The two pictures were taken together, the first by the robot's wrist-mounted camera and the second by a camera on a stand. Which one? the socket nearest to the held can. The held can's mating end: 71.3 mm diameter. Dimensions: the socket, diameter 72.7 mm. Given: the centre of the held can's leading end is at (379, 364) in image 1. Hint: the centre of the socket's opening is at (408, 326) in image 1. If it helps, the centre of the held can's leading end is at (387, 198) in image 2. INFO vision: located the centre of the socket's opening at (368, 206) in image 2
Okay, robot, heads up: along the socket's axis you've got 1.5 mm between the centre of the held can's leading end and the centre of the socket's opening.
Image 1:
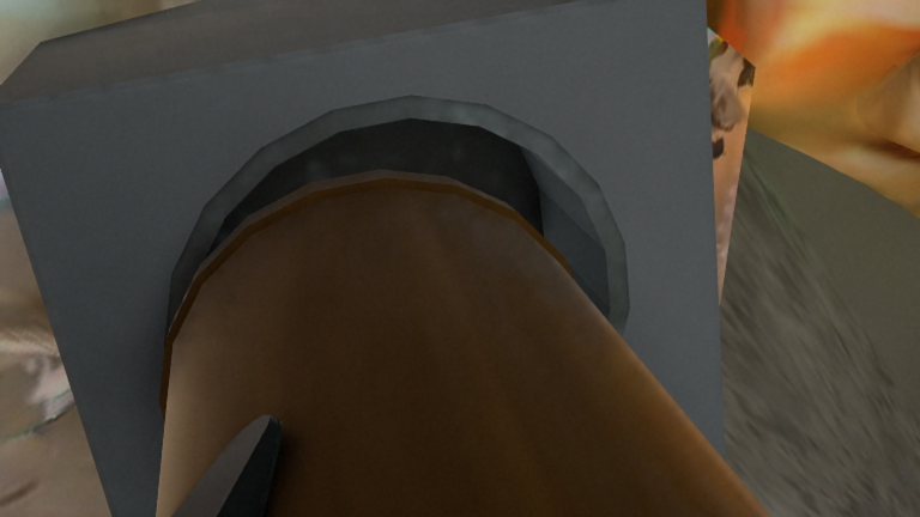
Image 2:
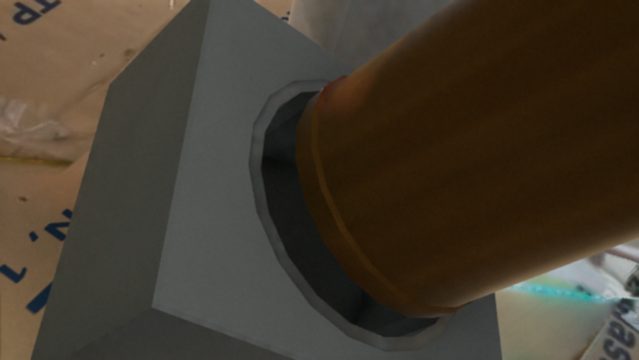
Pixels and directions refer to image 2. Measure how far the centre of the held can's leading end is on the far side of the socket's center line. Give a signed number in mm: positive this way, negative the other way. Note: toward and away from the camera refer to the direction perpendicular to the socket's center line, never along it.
8.0
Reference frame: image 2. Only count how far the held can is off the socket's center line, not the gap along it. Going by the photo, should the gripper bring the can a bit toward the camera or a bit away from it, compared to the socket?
A bit toward the camera, 8.0 mm.
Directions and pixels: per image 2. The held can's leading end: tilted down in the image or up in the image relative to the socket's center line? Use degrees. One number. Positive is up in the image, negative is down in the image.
0
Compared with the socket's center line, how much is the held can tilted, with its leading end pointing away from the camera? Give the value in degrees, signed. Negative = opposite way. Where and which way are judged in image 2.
-1
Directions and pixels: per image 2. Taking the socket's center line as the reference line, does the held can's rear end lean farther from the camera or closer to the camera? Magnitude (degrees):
1° farther
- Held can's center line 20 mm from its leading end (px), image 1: (397, 423)
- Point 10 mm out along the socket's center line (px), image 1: (419, 351)
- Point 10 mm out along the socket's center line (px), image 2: (394, 192)
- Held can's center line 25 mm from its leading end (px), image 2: (458, 160)
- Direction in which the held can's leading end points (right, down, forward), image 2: [-0.68, 0.41, 0.61]
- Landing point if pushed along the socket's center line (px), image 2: (383, 200)
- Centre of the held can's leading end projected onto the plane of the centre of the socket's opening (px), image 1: (378, 360)
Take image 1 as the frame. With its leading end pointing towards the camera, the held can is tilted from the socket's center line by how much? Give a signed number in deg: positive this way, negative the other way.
0
